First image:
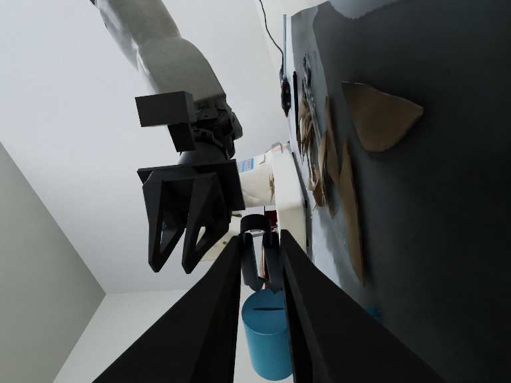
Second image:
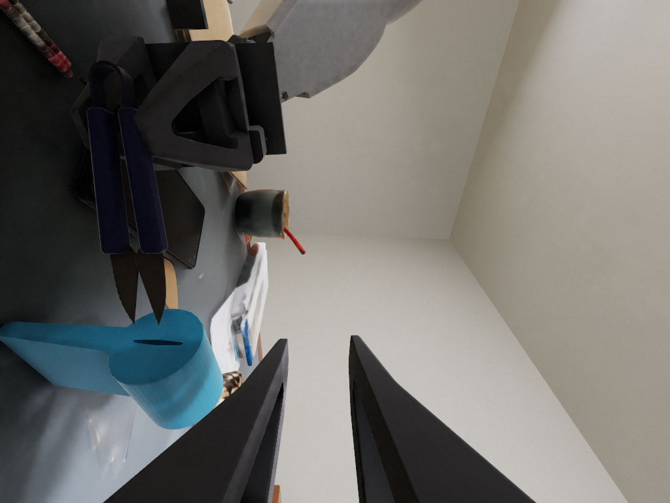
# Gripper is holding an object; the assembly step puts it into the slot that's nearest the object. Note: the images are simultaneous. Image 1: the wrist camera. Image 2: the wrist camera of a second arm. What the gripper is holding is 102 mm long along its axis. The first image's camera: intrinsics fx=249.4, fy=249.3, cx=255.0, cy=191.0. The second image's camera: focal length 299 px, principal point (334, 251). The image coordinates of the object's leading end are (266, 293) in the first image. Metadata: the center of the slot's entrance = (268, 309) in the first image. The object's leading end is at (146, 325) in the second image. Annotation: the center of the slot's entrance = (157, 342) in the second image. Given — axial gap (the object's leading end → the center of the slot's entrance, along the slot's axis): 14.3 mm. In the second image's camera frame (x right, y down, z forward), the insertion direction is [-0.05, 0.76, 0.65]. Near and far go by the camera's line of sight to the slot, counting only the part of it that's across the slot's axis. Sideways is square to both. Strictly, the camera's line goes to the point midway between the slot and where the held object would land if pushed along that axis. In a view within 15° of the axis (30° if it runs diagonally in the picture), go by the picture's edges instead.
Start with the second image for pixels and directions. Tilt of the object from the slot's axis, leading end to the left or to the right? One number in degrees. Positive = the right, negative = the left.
-18
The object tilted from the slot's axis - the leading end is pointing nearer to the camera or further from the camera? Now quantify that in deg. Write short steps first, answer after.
If it were straight, the object would be seen about 44° from end-on
It's seen about 69° from end-on
Its back end leans 69 - 44 = 25° further from the camera, so its leading end points nearer to the camera
Answer: Nearer, 25 degrees
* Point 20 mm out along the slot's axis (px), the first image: (265, 288)
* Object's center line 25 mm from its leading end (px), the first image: (264, 282)
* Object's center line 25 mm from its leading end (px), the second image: (138, 269)
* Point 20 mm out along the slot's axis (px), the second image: (142, 315)
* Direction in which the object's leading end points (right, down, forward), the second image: [0.01, 0.98, 0.20]
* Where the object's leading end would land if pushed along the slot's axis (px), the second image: (157, 343)
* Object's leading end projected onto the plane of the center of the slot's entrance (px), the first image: (268, 308)
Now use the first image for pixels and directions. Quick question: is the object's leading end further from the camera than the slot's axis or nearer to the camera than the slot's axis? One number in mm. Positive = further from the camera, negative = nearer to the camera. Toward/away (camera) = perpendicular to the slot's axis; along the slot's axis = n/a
+0.7
